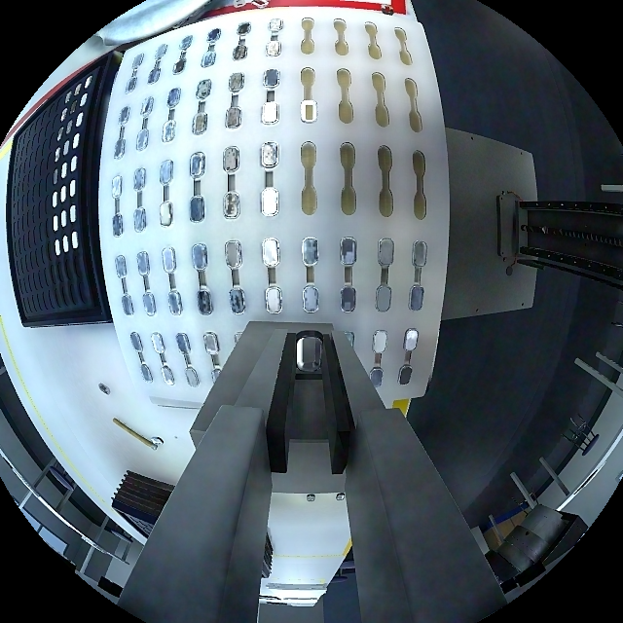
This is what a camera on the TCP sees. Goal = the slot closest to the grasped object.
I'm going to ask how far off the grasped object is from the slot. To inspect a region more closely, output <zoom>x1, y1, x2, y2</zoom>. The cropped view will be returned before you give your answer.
<zoom>250, 310, 360, 420</zoom>
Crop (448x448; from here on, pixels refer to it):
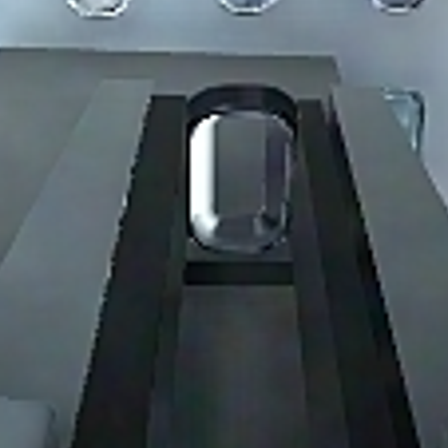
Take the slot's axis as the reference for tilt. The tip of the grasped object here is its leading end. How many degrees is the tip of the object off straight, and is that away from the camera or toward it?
11°, away from the camera
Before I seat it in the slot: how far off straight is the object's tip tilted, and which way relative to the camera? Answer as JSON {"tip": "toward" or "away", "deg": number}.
{"tip": "away", "deg": 11}
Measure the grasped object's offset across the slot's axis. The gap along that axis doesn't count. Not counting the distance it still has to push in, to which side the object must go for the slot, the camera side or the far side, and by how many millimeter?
To the far side, 2.2 mm.
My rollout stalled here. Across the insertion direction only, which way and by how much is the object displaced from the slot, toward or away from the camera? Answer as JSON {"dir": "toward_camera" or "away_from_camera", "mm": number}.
{"dir": "toward_camera", "mm": 2.2}
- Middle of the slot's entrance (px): x=234, y=273
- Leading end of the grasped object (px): x=237, y=247
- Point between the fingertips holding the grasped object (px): x=238, y=163
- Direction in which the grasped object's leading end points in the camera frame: [-0.03, 0.88, 0.48]
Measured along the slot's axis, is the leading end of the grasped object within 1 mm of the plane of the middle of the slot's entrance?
No
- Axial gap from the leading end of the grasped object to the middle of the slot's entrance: 0.0041 m
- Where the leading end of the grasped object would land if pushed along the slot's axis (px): x=235, y=287
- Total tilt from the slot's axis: 11 degrees
